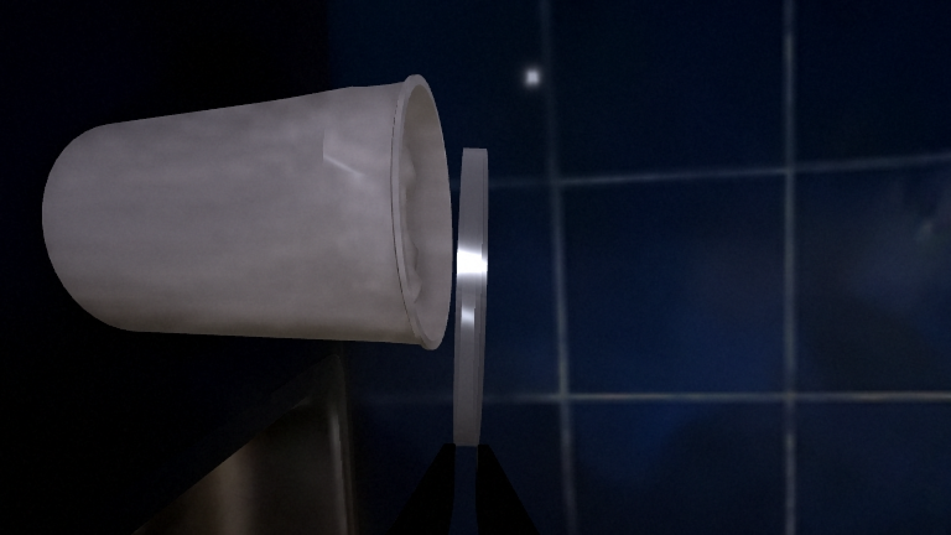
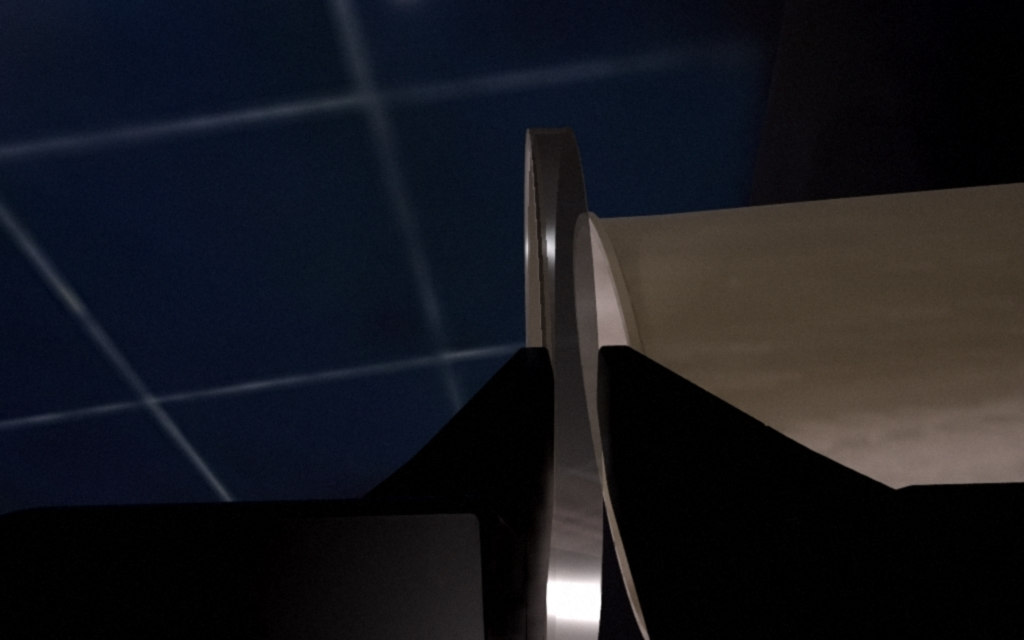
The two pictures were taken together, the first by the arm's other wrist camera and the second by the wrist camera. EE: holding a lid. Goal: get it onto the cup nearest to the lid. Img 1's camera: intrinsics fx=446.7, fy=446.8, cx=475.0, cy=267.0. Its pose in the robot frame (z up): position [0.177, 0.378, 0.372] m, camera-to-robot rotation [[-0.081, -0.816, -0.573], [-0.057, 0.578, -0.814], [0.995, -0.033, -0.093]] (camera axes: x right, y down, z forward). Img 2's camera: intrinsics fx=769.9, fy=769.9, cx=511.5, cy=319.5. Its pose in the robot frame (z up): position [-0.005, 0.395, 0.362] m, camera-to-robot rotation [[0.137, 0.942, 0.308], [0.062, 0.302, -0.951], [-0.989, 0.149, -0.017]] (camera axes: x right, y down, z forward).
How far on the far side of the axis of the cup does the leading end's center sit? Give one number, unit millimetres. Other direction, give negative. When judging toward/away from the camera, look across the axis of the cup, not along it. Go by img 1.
-9.1
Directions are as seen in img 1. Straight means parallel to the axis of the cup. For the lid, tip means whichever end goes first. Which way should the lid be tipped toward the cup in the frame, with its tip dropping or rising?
dropping
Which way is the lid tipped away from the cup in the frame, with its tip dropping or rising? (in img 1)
rising
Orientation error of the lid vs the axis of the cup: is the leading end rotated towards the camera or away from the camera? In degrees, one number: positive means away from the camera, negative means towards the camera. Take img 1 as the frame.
-6.0
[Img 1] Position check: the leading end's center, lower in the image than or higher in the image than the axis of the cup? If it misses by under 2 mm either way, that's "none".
Lower
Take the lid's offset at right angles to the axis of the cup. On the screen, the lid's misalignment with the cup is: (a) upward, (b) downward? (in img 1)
(b) downward
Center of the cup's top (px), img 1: (433, 216)
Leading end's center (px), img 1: (460, 294)
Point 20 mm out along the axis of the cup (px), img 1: (479, 214)
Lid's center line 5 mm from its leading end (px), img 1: (472, 294)
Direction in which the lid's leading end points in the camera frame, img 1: [-1.00, -0.03, -0.01]
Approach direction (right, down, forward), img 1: [-1.00, 0.03, 0.09]
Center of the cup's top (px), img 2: (610, 424)
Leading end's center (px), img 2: (570, 391)
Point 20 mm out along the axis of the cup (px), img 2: (535, 436)
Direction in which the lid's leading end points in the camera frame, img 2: [1.00, -0.03, 0.00]
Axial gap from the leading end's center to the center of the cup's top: 11.5 mm
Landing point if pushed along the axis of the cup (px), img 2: (621, 384)
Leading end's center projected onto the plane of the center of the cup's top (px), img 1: (432, 294)
